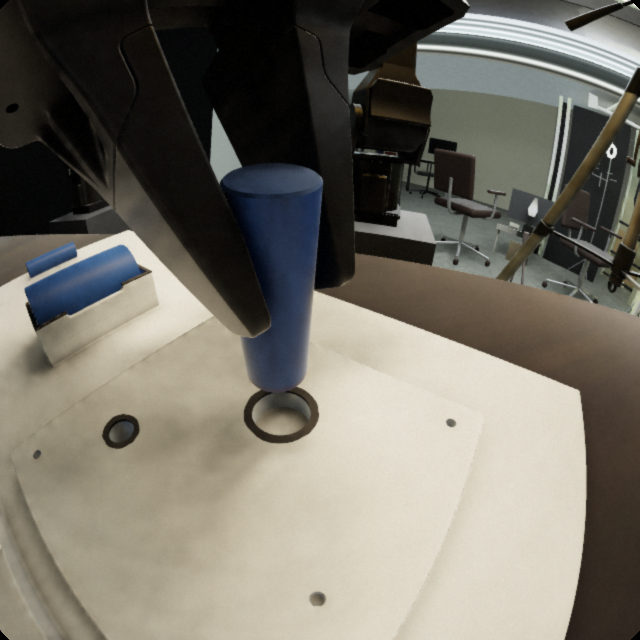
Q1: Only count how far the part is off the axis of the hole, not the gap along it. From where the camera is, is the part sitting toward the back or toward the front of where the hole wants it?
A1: back
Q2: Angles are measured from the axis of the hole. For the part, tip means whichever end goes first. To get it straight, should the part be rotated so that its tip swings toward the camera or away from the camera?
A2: Toward the camera
